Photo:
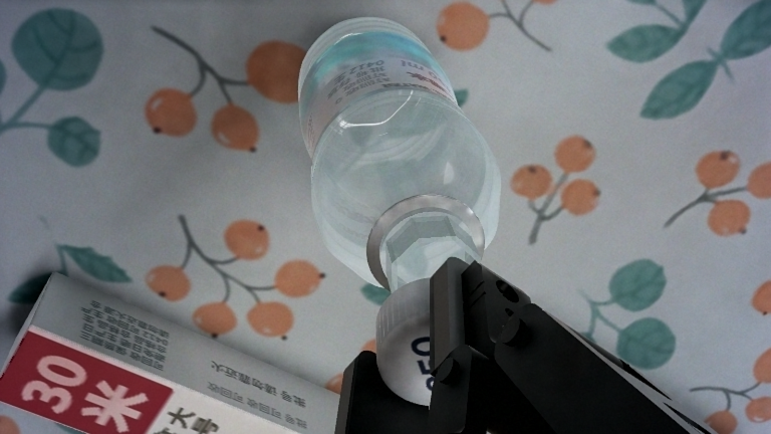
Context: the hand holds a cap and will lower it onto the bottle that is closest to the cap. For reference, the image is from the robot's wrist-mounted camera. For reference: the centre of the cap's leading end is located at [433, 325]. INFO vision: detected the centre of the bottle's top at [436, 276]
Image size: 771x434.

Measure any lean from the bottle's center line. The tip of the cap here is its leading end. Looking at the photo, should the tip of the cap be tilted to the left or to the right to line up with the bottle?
To the left.
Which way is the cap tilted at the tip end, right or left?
Right
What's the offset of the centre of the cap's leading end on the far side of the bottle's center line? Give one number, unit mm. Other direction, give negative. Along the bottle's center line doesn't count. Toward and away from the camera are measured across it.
10.0
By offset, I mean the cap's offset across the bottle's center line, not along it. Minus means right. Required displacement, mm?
-4.4 mm
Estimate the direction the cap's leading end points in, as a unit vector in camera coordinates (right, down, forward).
[-0.03, -0.49, 0.87]
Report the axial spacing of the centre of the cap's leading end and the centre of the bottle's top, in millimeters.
5.7 mm
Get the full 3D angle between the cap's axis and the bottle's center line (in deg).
6.1°
